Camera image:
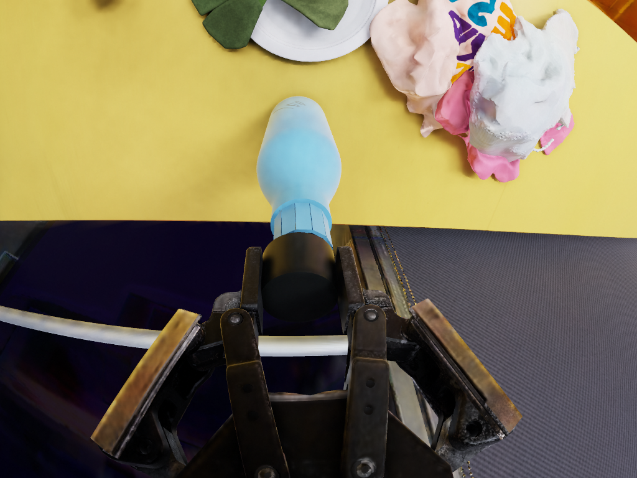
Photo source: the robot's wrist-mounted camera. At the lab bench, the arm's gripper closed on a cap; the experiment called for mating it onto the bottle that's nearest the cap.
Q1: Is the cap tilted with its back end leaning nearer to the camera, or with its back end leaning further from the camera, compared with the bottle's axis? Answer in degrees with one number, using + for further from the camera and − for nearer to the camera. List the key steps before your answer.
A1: If it were straight, the cap would be seen about 42° from end-on
It's seen about 42° from end-on
Its back end leans 42 - 42 = 0°
=> 0
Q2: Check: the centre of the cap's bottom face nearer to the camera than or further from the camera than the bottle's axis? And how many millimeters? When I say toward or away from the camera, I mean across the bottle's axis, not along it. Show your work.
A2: Leading end at (298,260), bottle at (302,253)
Gap along the axis ≈ 3.4 mm
Pushed straight on, it lands at (298,256)
Its miss has a component of 2.5 px further from the camera
Scale that way ≈ 1.43 px/mm
Offset = 2.5 / 1.43 = 1.7 mm
=> further, 1.7 mm
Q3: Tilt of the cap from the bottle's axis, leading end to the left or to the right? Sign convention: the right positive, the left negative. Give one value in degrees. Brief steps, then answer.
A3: Leading end at (298,260)
20 mm back along its center line: (299,289)
If it were straight, that would be at (299,289)
The difference has a component of 0.3 px to the left
At about 2.12 px/mm, that's 0.3 / 2.12 = 0.1 mm
Its back end leans asin(0.1 / 20) = 0° that way
=> 0
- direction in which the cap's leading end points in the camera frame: [-0.08, -0.62, 0.78]
